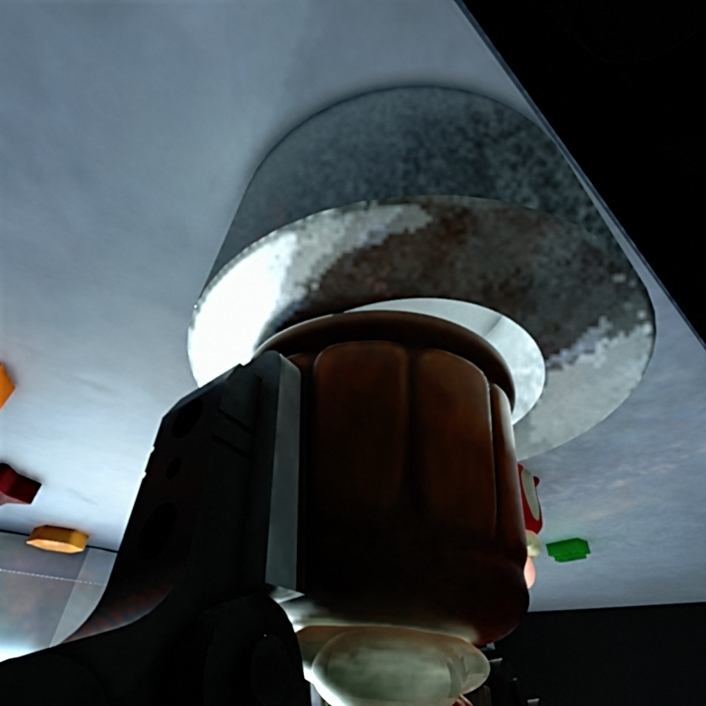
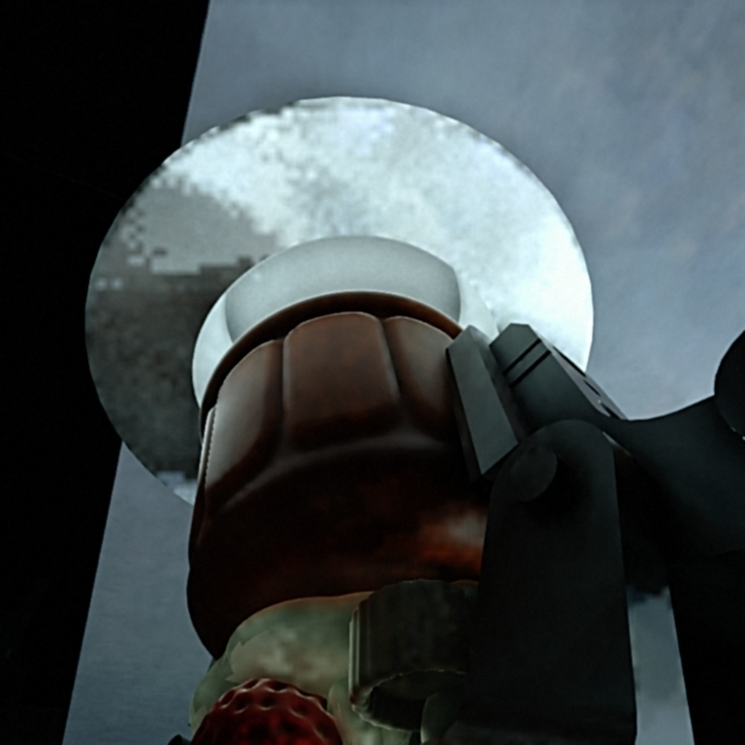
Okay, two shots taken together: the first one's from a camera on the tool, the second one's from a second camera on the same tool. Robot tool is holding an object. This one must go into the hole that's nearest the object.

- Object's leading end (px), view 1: (378, 396)
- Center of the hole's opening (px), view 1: (406, 395)
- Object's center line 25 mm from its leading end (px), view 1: (373, 500)
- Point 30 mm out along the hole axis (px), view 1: (411, 519)
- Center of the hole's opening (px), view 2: (352, 385)
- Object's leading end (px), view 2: (353, 419)
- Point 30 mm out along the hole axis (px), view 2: (362, 486)
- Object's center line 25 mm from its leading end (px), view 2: (366, 506)
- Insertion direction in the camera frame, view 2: [-0.09, -0.52, 0.85]
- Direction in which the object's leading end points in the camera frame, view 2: [-0.13, -0.53, 0.84]
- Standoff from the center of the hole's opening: 0.22 cm
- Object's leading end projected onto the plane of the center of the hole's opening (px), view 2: (352, 413)
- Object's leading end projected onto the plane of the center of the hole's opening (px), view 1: (378, 389)
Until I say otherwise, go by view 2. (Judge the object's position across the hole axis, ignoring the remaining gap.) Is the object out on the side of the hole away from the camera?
Yes
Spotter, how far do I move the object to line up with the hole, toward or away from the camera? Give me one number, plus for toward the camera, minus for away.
+7.7 mm
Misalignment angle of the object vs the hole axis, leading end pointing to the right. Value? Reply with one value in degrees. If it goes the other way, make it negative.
-2
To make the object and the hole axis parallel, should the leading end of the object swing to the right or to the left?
Right
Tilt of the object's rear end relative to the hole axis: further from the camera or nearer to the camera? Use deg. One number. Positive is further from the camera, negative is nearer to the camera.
1
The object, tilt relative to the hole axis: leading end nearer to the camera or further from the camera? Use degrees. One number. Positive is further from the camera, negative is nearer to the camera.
-1
